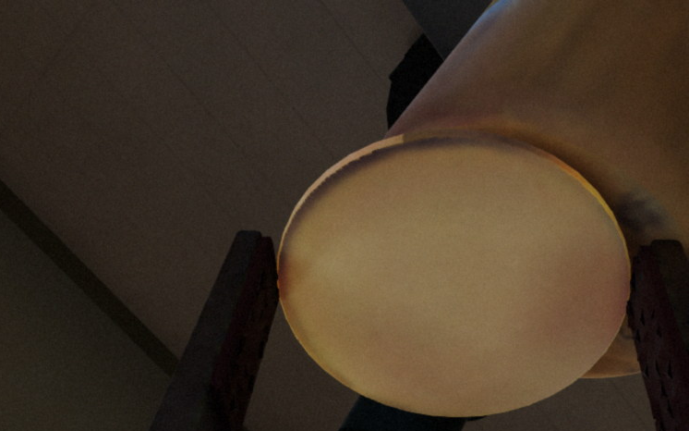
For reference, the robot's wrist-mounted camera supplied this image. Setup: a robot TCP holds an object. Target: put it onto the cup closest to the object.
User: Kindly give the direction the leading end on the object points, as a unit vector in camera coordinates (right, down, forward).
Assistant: [0.15, -0.52, 0.84]
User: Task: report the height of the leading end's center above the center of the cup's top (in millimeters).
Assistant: 17.8 mm
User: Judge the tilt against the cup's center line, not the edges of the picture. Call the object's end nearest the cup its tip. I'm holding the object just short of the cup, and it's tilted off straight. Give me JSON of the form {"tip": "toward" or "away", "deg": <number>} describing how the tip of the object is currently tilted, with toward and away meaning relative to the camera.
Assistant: {"tip": "away", "deg": 20}
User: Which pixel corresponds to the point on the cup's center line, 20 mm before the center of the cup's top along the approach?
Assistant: [480, 335]
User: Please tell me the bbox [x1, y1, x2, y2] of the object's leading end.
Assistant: [280, 128, 627, 408]
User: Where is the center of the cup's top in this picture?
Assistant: [513, 271]
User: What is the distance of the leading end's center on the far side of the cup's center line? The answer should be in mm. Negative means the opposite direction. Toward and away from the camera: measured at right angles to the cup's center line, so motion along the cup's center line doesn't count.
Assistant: -6.7
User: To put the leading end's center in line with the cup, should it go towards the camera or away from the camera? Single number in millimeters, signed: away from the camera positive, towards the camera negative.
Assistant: 6.7
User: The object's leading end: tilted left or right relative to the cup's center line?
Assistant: left
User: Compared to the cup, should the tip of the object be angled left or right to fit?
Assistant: Right.
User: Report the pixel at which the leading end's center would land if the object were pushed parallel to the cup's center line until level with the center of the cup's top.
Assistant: [478, 231]
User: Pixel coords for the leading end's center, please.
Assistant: [446, 286]
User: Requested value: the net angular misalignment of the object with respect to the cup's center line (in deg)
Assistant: 26°
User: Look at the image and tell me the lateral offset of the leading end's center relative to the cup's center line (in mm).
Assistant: 13.0 mm
